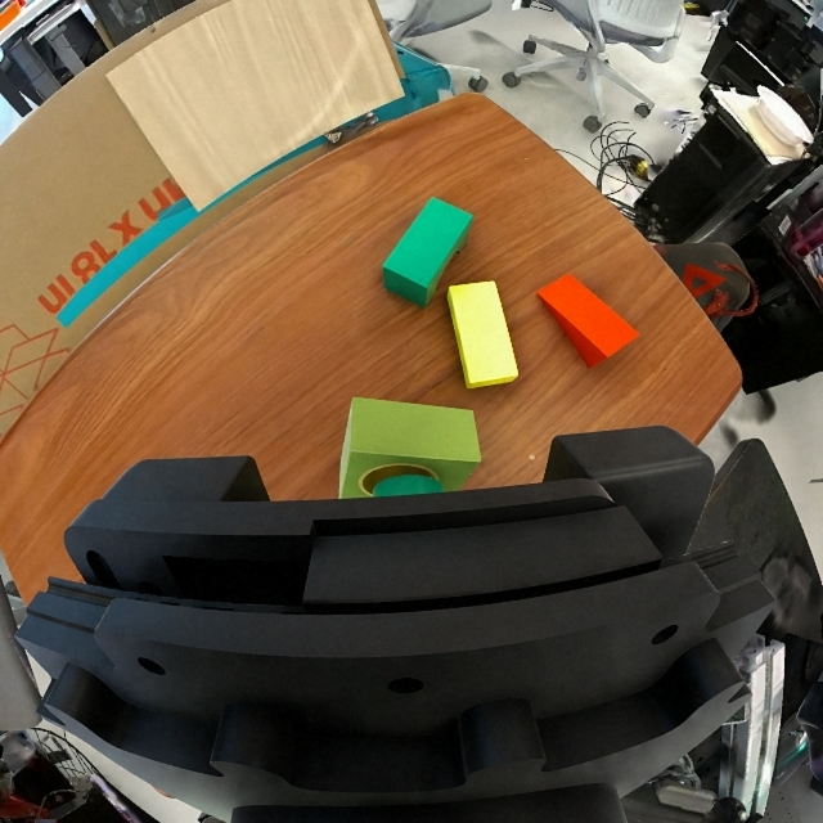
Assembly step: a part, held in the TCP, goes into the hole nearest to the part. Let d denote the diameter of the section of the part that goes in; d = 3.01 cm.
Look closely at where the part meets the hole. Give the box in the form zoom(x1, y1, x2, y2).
zoom(340, 420, 480, 560)
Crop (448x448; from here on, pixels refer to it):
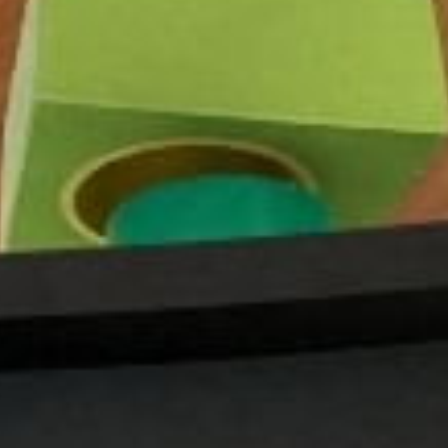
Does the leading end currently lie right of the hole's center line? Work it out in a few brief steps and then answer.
Leading end at (219, 223), hole at (189, 203)
Gap along the axis ≈ 3.0 mm
Pushed straight in, it lands at (218, 203)
Its miss has a component of 28.8 px right
Scale that way ≈ 7.57 px/mm
Offset = 28.8 / 7.57 = 3.8 mm
Answer: yes
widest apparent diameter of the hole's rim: 232 px
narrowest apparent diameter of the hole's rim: 108 px
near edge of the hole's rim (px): (186, 145)
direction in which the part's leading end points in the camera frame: [-0.05, -0.81, 0.58]
